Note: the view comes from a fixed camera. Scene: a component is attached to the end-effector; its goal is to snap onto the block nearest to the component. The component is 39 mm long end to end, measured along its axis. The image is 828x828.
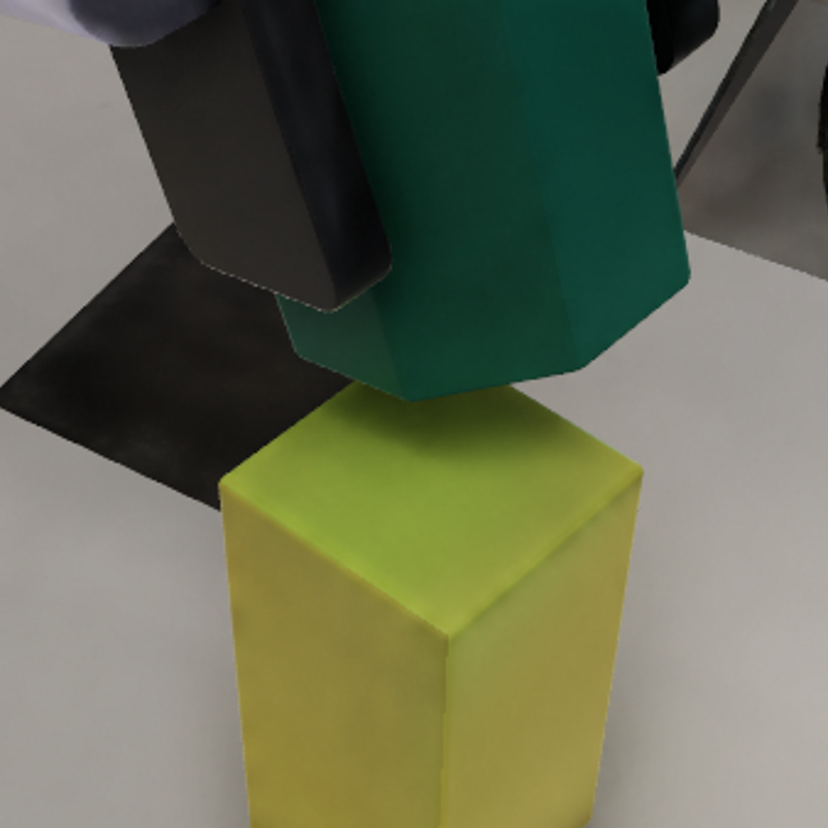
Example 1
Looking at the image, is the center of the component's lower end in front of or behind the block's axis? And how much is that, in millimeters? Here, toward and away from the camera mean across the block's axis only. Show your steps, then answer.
Lower end at (488, 277), block at (434, 471)
Gap along the axis ≈ 10.9 mm
Pushed straight on, it lands at (483, 364)
Its miss has a component of 108.8 px away from the viewer
Scale that way ≈ 7.06 px/mm
Offset = 108.8 / 7.06 = 15.4 mm
Answer: 15.4 mm behind
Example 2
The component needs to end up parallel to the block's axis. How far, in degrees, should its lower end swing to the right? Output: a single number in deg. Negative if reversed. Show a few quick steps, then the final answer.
Lower end at (488, 277)
20 mm back along its center line: (439, 87)
If it were straight, that would be at (498, 96)
The difference has a component of 58.8 px to the left
At about 11.35 px/mm, that's 58.8 / 11.35 = 5.2 mm
Its back end leans asin(5.2 / 20) = 15° that way, so its lower end points to the right
Answer: -15
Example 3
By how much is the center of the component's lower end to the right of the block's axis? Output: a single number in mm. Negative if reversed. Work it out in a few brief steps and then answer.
Lower end at (488, 277), block at (434, 471)
Gap along the axis ≈ 10.9 mm
Pushed straight on, it lands at (483, 364)
Its miss has a component of 44.3 px to the right
Scale that way ≈ 10.24 px/mm
Offset = 44.3 / 10.24 = 4.3 mm
Answer: 4.3
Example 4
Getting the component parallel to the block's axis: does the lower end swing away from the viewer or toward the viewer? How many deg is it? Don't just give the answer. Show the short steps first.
If it were straight, the component would be seen about 51° from end-on
It's seen about 58° from end-on
Its back end leans 58 - 51 = 7° away from the viewer, so its lower end points toward the viewer
Answer: 7° away
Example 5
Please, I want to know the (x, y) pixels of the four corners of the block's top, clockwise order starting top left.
(211, 478), (422, 325), (651, 464), (448, 639)
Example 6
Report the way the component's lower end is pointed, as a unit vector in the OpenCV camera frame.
[0.20, 0.69, 0.69]
